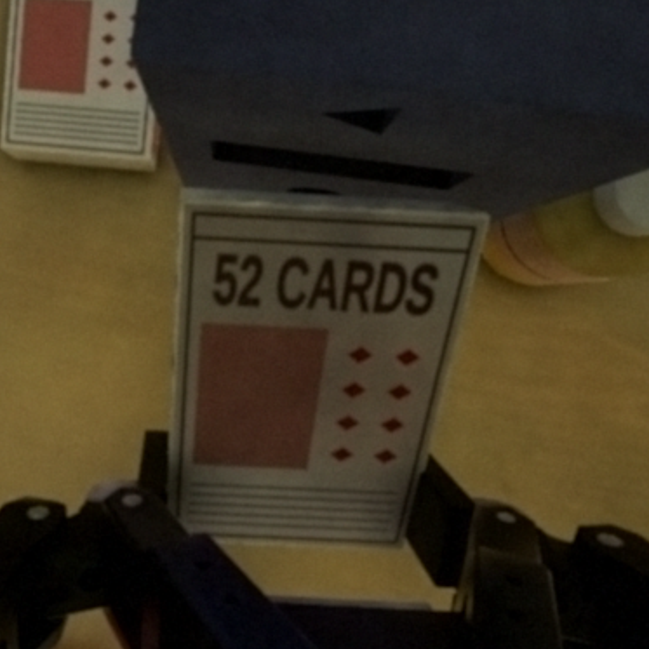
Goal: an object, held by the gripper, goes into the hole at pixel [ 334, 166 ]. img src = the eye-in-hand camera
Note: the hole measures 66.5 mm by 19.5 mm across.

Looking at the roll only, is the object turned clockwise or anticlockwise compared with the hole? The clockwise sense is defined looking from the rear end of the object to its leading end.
clockwise
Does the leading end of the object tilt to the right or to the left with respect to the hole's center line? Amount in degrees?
1° left
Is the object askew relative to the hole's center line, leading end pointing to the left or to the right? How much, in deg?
1° left
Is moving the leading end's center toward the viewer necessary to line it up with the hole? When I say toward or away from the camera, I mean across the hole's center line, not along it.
no
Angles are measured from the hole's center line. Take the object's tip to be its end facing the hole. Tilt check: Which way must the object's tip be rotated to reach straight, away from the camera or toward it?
The tip must be rotated 19° away from the camera.
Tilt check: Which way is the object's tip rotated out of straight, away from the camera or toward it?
The tip is rotated 19° toward the camera.
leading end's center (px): (327,200)
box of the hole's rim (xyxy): [209, 139, 477, 190]
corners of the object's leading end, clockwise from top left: (180,187), (455,201), (492,214), (179,198)
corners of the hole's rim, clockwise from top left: (209,139), (477,173), (447,190), (212,160)
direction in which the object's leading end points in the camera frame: [0.05, -0.91, -0.40]
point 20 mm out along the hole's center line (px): (322,241)
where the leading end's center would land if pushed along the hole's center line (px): (338,132)
